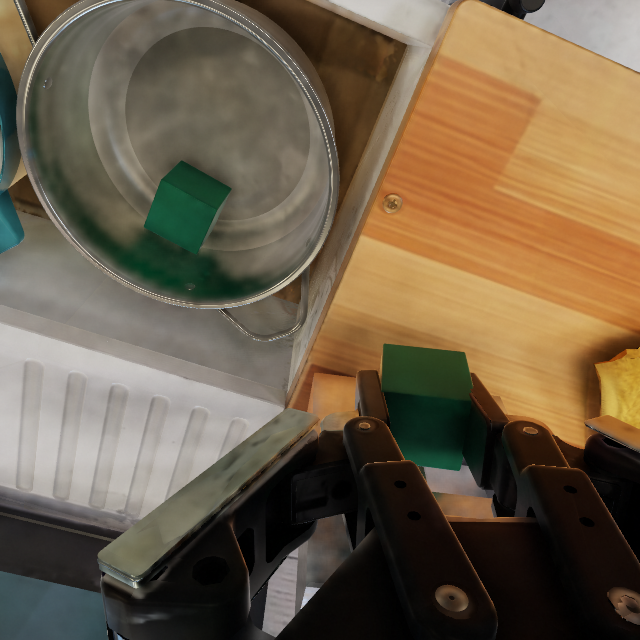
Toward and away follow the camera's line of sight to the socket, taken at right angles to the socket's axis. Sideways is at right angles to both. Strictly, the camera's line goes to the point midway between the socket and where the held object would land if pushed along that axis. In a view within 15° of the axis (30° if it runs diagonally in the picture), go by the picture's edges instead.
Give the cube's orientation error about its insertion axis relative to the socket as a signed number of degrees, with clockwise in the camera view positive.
7°
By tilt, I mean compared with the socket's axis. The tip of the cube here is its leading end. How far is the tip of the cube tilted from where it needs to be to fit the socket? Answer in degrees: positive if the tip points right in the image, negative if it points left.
+7°
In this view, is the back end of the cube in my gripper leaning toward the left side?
Yes
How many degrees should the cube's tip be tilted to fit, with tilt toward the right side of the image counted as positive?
-7°
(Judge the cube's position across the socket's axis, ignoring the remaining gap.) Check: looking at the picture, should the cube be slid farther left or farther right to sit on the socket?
Farther right
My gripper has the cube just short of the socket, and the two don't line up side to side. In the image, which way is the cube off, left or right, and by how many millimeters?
Left, 18.5 mm
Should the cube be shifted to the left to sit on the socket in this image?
No
